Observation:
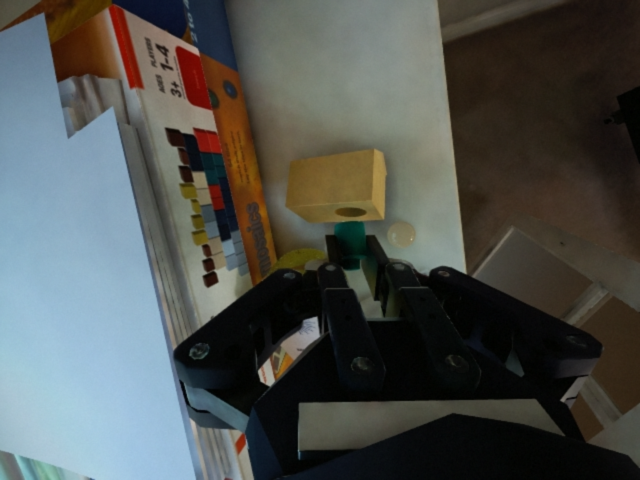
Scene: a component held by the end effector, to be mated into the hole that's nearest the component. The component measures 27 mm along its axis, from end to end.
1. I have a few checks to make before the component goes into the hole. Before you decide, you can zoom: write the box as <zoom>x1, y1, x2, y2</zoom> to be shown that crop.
<zoom>270, 170, 390, 290</zoom>
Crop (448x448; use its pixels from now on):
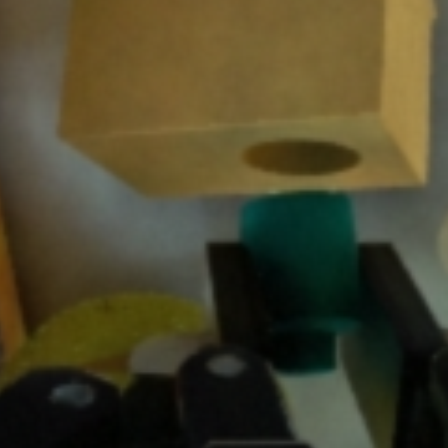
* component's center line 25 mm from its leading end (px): x=302, y=358
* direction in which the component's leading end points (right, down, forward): [-0.02, -0.98, 0.22]
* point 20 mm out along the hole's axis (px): x=293, y=274
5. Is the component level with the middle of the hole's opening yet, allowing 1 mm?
no
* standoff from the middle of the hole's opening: 9.7 mm
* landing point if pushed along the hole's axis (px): x=298, y=146
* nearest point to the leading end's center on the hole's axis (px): x=297, y=213
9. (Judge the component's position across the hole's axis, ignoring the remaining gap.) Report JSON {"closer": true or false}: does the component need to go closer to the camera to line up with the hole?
{"closer": false}
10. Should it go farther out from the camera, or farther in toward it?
Farther out from the camera, 6.0 mm.
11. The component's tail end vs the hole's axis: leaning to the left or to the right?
right
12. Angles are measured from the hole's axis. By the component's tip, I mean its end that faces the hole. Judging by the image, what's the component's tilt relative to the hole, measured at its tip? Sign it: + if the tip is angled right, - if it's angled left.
-6°
